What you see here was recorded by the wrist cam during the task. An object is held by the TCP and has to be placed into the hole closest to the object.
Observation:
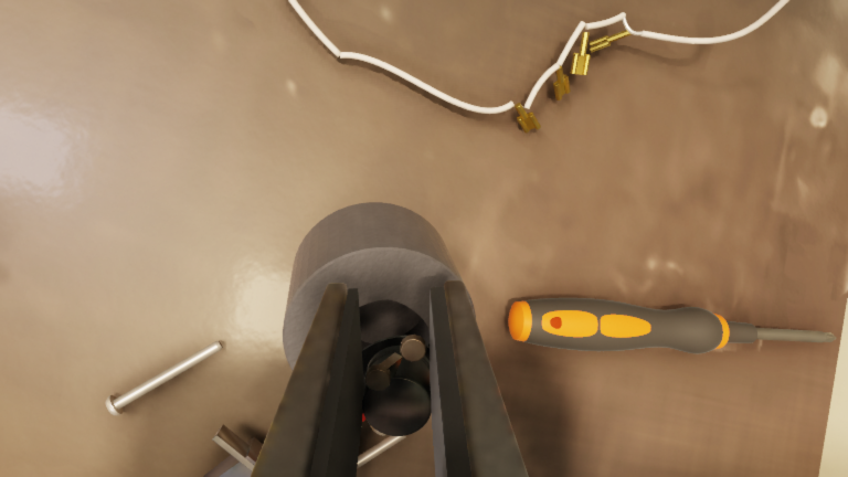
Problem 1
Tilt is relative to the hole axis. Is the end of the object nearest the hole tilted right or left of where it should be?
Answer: right
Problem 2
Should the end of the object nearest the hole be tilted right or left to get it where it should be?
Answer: left
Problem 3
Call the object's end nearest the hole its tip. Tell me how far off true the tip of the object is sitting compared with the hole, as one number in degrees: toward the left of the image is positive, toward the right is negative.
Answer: -8°
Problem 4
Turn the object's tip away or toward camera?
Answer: toward
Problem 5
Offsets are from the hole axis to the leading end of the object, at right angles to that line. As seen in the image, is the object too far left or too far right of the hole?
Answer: Too far right
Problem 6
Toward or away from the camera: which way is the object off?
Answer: Away from the camera
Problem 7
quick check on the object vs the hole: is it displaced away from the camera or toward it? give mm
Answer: away from the camera, 3 mm
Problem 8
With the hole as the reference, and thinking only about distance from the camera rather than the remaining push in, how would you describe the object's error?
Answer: Further from the camera than the target
